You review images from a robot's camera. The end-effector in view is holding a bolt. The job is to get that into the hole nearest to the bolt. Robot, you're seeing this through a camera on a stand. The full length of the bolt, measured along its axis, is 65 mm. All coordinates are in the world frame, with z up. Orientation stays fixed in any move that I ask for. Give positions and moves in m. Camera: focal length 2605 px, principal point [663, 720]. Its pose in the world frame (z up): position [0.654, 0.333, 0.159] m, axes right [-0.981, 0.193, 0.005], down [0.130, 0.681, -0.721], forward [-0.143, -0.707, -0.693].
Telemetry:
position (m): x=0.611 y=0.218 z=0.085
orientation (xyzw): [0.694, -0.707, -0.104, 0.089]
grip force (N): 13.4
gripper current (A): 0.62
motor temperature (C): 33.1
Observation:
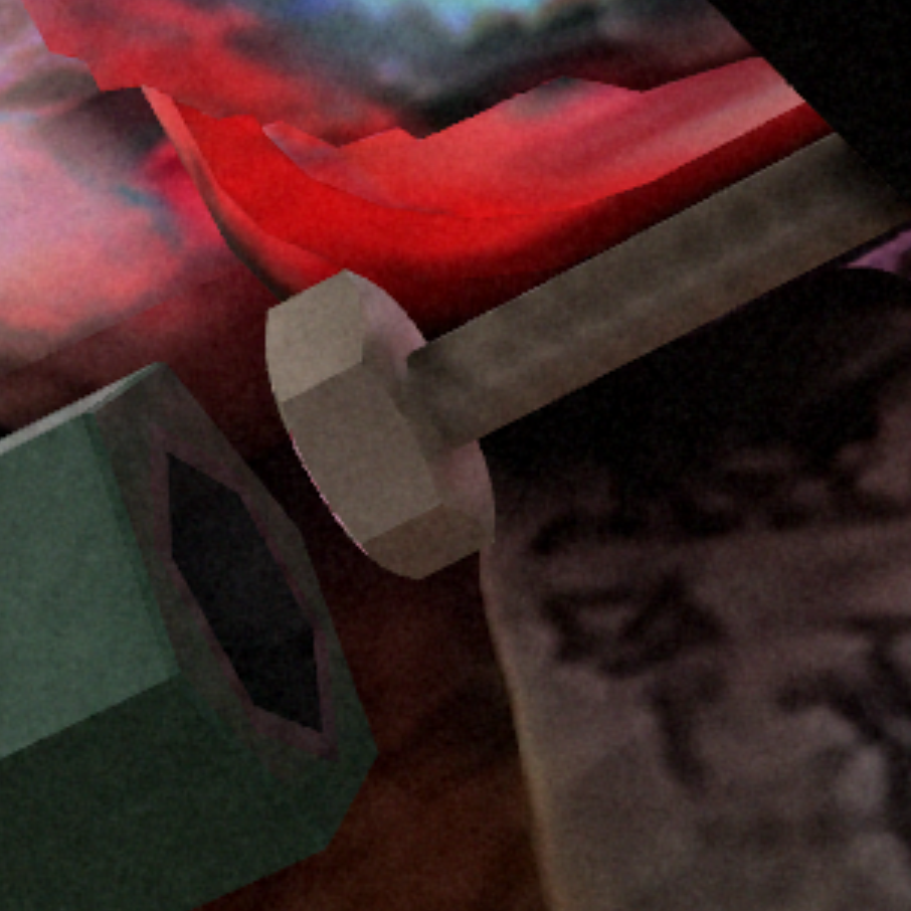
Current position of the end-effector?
x=0.611 y=0.218 z=0.085
